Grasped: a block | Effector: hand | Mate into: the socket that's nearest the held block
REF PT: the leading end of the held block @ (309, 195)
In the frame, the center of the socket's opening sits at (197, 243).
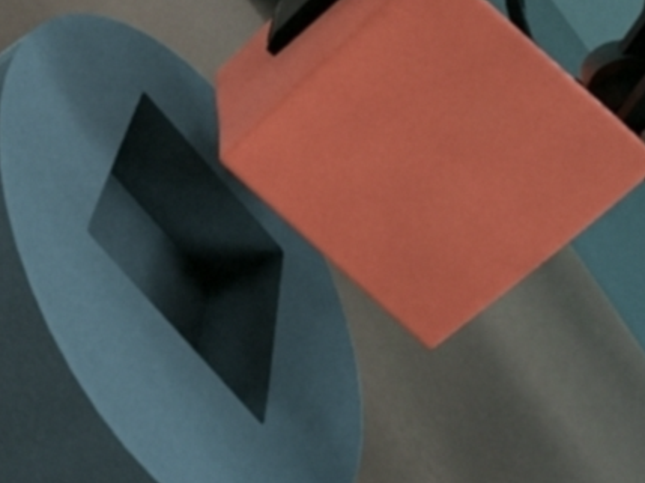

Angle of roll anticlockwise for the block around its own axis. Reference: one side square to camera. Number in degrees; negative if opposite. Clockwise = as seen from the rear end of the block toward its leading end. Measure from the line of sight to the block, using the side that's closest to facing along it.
21

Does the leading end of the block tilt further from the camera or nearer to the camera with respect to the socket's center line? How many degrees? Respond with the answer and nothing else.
nearer, 9°

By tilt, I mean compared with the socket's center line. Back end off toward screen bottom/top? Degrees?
Toward screen top, 14°

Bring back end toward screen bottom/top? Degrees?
Toward screen bottom, 14°

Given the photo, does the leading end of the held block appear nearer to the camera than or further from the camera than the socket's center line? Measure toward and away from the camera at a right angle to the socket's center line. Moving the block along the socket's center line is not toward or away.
further

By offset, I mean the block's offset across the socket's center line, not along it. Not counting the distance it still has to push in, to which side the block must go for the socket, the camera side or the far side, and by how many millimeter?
To the camera side, 9.6 mm.

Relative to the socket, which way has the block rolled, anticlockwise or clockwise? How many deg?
clockwise, 3°
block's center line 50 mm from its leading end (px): (471, 51)
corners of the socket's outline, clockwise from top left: (142, 89), (286, 252), (263, 427), (85, 230)
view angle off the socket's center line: 61°
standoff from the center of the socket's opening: 28.0 mm
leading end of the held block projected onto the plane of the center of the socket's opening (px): (217, 241)
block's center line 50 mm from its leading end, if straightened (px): (505, 98)
